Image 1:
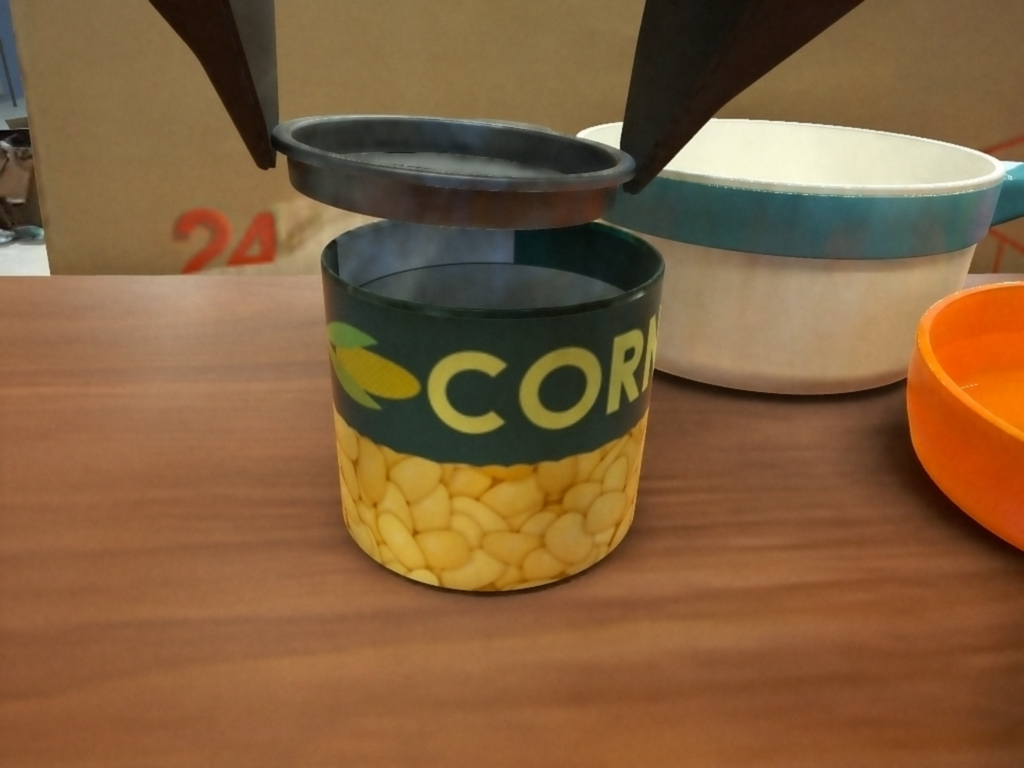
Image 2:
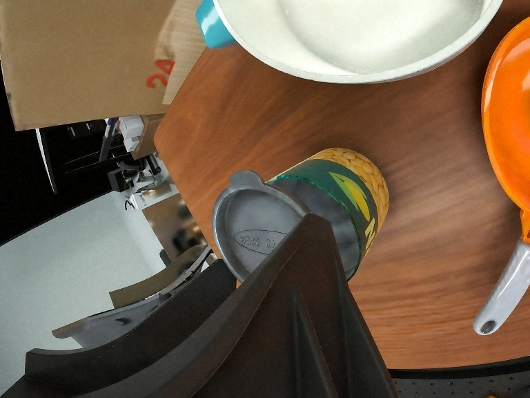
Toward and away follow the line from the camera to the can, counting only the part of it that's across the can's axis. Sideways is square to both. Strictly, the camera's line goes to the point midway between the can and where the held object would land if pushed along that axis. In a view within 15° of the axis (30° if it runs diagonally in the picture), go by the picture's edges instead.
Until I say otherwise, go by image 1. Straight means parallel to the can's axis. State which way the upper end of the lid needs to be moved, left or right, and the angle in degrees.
Left, 4 degrees
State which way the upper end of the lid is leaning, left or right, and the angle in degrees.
Right, 4 degrees
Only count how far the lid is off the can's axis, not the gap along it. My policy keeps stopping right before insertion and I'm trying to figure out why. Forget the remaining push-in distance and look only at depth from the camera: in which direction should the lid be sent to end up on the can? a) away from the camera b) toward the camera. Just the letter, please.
b
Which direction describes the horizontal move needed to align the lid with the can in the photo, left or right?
Right
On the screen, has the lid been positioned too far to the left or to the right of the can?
It has been positioned too far to the left.
